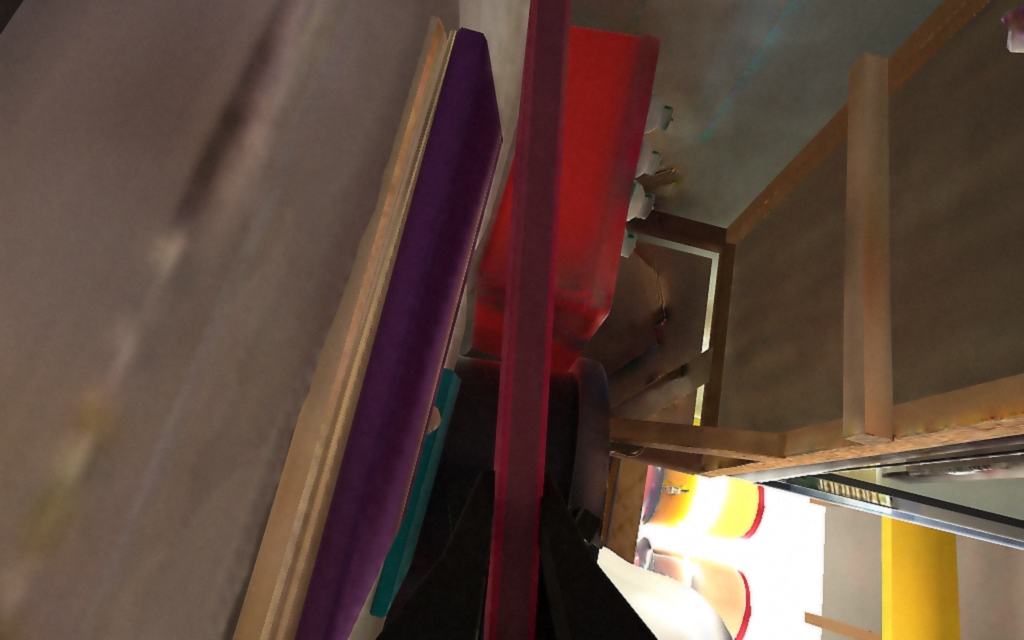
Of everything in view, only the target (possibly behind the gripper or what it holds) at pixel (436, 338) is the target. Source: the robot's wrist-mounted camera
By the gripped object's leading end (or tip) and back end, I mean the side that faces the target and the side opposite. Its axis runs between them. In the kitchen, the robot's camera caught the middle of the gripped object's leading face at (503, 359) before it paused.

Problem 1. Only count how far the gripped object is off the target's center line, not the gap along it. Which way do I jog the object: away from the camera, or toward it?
away

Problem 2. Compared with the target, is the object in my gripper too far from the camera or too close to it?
It's too close to the camera.

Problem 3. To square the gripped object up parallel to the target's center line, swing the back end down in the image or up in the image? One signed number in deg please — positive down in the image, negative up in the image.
10

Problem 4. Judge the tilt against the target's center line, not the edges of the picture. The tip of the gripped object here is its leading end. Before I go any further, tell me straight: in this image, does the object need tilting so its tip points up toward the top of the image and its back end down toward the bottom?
Yes

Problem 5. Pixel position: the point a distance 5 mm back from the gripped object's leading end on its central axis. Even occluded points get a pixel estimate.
(517, 360)

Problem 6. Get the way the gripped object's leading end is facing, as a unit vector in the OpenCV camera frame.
[-1.00, -0.07, -0.02]

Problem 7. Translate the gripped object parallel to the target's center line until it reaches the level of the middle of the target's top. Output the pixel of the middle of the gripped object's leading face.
(425, 339)

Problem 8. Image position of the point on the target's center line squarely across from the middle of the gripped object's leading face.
(503, 355)

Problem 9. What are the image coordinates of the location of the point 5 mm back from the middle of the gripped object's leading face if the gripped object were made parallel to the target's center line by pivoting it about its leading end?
(516, 362)
